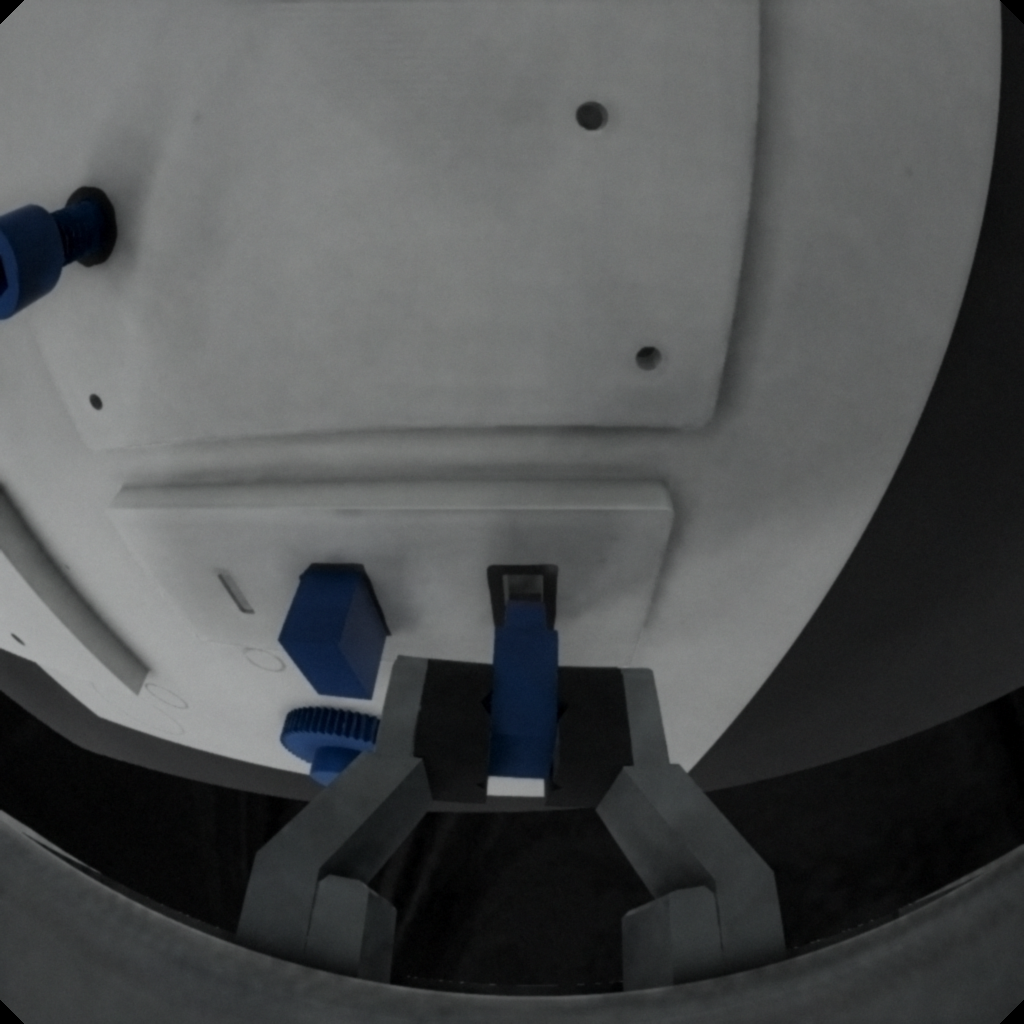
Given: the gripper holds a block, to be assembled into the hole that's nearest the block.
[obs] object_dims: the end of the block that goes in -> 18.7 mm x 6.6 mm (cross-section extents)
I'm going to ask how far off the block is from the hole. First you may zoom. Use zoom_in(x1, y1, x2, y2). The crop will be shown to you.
zoom_in(360, 500, 690, 830)
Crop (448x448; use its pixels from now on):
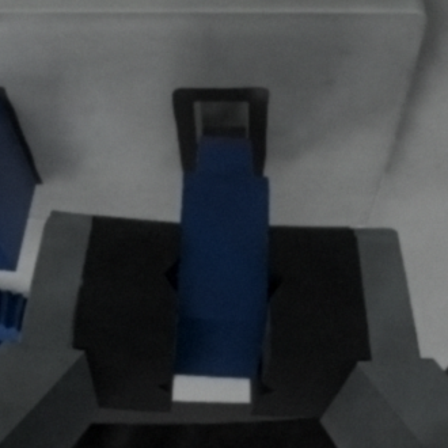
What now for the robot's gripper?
Swing the block's rear end 20 degrees away from the viewer, pivoting on its leading end. Roll it 5 degrees anticlockwise, as seen from its rear end. Then push it straight in.
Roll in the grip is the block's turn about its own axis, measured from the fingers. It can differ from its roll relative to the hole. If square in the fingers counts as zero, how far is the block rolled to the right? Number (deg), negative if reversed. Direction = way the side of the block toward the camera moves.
0
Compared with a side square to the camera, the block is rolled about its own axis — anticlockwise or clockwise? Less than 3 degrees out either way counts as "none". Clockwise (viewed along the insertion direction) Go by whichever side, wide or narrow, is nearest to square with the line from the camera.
clockwise
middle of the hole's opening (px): (222, 144)
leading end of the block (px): (219, 195)
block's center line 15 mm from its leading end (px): (218, 273)
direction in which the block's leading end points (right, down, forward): [0.02, -0.38, 0.92]
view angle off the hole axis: 54 degrees
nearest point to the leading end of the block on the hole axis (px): (220, 196)
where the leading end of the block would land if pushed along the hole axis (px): (220, 143)
